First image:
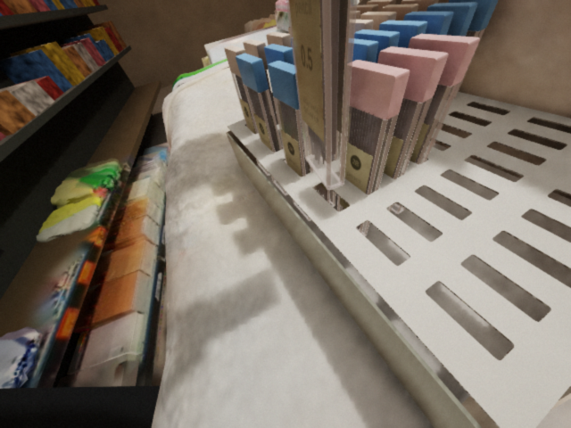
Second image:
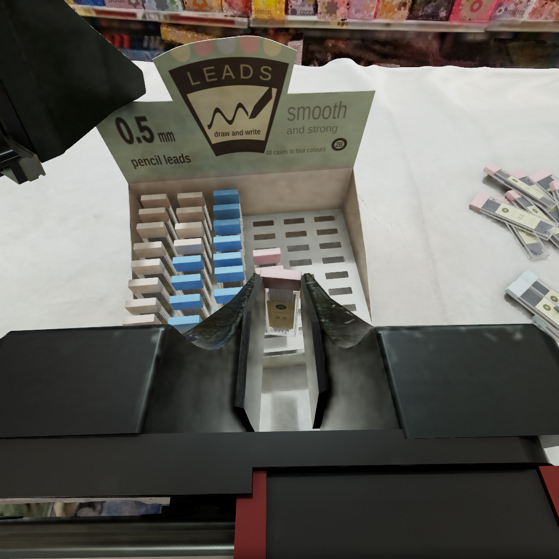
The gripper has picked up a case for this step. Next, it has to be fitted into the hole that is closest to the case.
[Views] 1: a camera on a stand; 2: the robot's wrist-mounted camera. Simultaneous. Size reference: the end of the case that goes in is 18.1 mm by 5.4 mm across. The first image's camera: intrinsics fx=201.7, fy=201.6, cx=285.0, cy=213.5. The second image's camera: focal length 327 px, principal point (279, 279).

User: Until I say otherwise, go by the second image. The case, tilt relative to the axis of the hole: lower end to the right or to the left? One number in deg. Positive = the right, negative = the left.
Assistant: +0.8
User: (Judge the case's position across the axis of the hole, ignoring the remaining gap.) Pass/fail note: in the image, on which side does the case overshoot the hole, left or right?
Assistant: Right
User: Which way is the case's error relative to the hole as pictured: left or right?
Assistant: Right
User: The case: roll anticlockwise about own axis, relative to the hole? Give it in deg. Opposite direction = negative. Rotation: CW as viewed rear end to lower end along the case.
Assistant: -12.0
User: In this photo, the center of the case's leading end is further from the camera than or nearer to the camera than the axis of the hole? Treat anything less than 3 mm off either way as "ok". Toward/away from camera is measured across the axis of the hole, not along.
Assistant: Nearer
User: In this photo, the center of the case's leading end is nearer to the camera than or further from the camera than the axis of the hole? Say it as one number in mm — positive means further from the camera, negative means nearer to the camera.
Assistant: -6
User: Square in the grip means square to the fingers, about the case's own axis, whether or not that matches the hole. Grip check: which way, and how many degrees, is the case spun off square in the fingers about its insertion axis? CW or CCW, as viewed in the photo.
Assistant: CW 7.1°
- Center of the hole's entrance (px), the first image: (330, 195)
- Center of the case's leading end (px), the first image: (322, 171)
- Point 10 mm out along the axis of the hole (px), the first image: (330, 176)
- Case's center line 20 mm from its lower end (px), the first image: (320, 103)
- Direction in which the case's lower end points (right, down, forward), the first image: [0.17, 0.64, 0.75]
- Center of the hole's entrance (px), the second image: (274, 333)
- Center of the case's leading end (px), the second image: (282, 332)
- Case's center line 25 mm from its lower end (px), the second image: (281, 316)
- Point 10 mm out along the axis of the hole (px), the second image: (273, 328)
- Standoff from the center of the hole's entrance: 19 mm
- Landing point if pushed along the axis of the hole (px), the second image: (281, 342)
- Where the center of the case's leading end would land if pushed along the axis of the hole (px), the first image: (323, 210)
